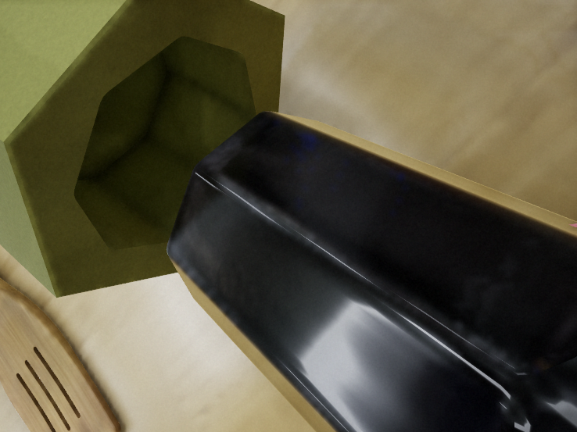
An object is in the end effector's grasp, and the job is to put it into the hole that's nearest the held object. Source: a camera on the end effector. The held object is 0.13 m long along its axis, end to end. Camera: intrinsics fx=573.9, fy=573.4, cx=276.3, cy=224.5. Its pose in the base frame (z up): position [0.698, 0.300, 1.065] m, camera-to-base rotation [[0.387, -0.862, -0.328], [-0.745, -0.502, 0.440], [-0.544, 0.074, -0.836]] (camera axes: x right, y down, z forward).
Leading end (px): [253, 208]
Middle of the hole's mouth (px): [177, 151]
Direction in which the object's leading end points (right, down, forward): [-0.69, -0.47, 0.55]
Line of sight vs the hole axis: 51.5°
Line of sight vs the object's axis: 54.0°
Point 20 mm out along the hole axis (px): [232, 187]
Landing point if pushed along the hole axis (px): [185, 163]

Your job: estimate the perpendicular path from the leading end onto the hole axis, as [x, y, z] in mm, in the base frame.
[3.4, 0.0, 4.7]

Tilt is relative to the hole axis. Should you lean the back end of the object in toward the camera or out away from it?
away

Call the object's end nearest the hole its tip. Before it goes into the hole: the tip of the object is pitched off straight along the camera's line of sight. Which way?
Away from the lens

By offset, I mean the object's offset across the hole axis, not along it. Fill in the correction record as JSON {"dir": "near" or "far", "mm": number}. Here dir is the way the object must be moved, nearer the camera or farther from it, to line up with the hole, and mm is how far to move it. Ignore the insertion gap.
{"dir": "near", "mm": 5.6}

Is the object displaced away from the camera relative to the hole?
Yes

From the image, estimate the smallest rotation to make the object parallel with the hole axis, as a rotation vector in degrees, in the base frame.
[7, 0, -2]
